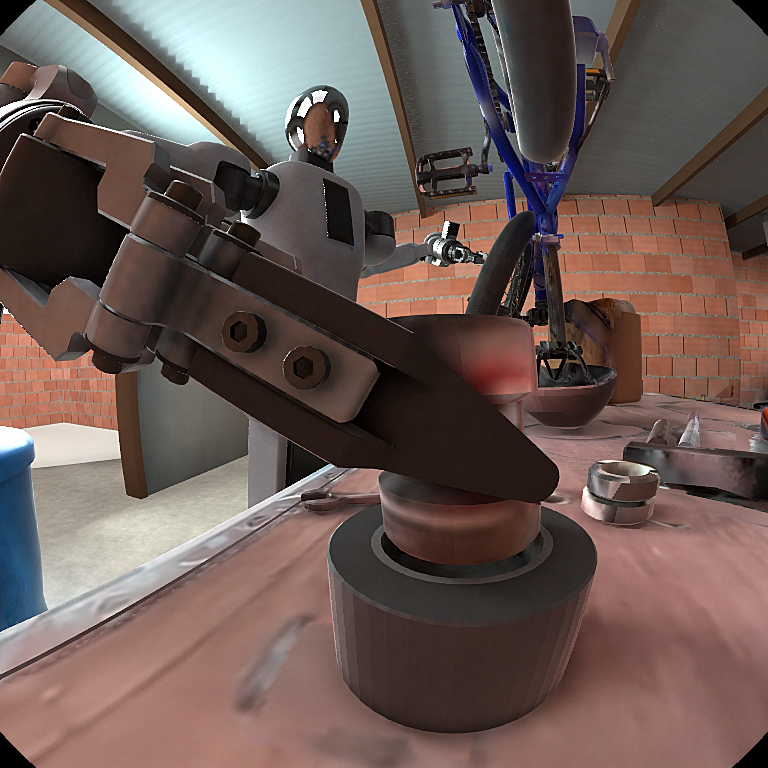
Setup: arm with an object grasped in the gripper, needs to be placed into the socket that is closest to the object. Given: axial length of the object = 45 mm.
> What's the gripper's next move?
It's lined up and straight, so push it straight in.
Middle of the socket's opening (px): (463,538)
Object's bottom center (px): (462,528)
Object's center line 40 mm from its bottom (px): (465,346)
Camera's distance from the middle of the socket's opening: 8.3 cm
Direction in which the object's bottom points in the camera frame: [0.02, 1.00, 0.06]
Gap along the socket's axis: 2 mm
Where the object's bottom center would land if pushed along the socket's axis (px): (462,537)
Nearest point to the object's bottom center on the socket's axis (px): (464,529)
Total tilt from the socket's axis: 1°
